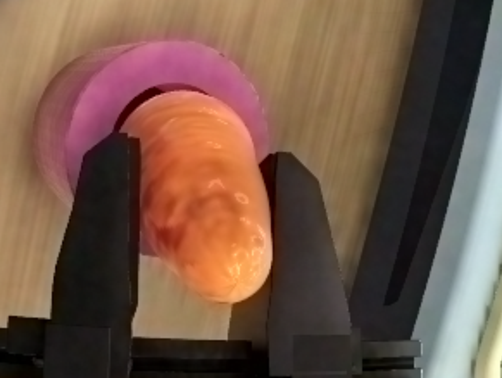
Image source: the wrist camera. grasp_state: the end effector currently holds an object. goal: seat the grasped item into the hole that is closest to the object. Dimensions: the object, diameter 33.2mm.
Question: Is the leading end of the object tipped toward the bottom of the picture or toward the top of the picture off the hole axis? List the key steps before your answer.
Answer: Leading end at (179, 152)
50 mm back along its center line: (225, 256)
If it were straight, that would be at (291, 185)
The difference has a component of 86.1 px toward the bottom of the picture
At about 5.9 px/mm, that's 86.1 / 5.9 = 14.6 mm
Its rear end leans asin(14.6 / 50) = 17° that way, so its leading end points toward the top of the picture
Answer: Up
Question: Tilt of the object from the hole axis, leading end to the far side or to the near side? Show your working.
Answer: Leading end at (179, 152)
50 mm back along its center line: (225, 256)
If it were straight, that would be at (291, 185)
The difference has a component of 35.6 px to the near side
At about 5.02 px/mm, that's 35.6 / 5.02 = 7.1 mm
Its rear end leans asin(7.1 / 50) = 8° that way, so its leading end points to the far side
Answer: Far side
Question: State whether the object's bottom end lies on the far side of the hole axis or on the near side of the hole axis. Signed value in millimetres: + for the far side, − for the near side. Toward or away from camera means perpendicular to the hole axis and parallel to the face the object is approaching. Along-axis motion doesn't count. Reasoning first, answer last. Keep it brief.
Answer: Leading end at (179, 152), hole at (173, 150)
Gap along the axis ≈ 17.1 mm
Pushed straight in, it lands at (154, 145)
Its miss has a component of 19.6 px to the near side
Scale that way ≈ 3.48 px/mm
Offset = 19.6 / 3.48 = 5.6 mm
Answer: -5.6
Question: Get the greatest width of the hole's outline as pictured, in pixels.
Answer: 134
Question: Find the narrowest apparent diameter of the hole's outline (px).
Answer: 122
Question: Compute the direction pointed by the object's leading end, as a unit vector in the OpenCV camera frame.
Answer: [-0.24, -0.37, 0.90]
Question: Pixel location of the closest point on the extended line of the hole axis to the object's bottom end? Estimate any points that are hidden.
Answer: (199, 157)
